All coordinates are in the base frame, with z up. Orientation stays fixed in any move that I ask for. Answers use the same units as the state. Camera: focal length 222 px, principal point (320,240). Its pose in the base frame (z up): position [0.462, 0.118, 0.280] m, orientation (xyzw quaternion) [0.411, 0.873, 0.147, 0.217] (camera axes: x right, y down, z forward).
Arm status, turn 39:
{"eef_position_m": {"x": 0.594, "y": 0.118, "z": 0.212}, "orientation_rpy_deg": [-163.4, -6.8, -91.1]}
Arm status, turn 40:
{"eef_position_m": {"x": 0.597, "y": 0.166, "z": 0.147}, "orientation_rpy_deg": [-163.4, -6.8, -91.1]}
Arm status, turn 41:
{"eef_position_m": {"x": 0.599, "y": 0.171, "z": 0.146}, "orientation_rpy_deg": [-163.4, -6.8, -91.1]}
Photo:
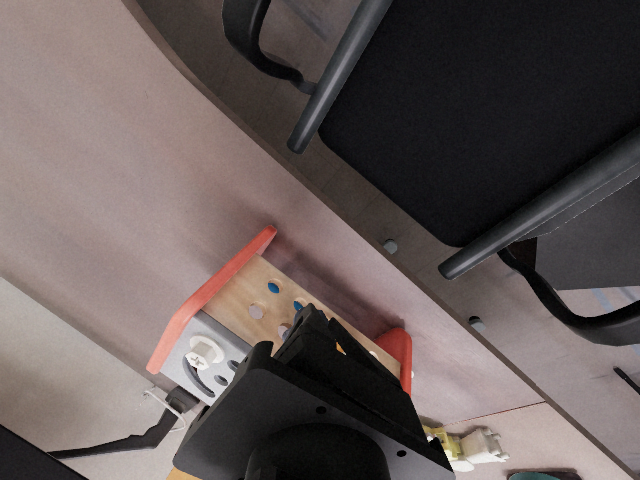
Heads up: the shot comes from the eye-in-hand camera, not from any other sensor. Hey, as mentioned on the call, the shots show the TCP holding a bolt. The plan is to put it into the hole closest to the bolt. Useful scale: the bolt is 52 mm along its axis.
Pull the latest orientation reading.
[-163.4, -6.8, -91.1]
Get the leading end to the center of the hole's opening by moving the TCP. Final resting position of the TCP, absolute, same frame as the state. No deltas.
{"x": 0.599, "y": 0.166, "z": 0.141}
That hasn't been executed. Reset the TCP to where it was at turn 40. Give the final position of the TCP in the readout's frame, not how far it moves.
{"x": 0.597, "y": 0.166, "z": 0.147}
